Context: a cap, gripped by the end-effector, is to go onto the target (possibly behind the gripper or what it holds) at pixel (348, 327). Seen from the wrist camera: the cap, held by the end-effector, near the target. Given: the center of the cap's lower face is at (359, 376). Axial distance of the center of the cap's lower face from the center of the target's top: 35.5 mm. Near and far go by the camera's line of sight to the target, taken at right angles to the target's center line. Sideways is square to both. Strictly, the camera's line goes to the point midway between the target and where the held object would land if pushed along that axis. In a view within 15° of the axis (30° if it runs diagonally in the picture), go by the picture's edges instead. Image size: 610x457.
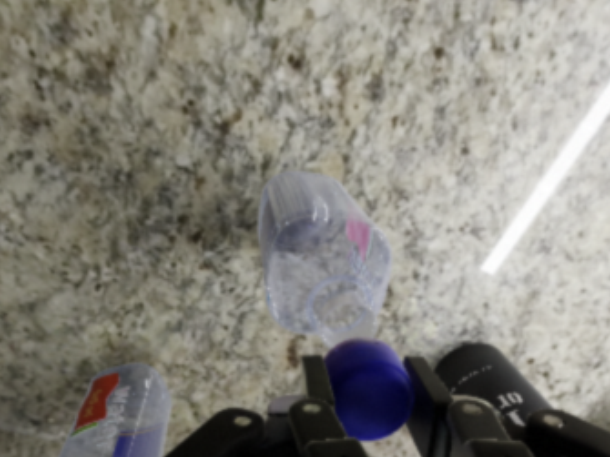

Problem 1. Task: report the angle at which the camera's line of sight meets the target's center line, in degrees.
31°

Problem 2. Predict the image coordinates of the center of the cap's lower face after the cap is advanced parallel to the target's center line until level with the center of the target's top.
(340, 329)

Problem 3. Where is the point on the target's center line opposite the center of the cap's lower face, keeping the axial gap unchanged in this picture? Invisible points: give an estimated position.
(368, 373)

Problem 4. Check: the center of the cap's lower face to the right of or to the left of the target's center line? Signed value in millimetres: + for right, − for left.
-3

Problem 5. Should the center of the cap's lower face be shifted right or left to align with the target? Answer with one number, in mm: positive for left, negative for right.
-3

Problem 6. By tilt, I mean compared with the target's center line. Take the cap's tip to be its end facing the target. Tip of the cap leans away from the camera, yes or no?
Yes

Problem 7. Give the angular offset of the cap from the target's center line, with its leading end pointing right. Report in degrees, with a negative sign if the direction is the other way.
1
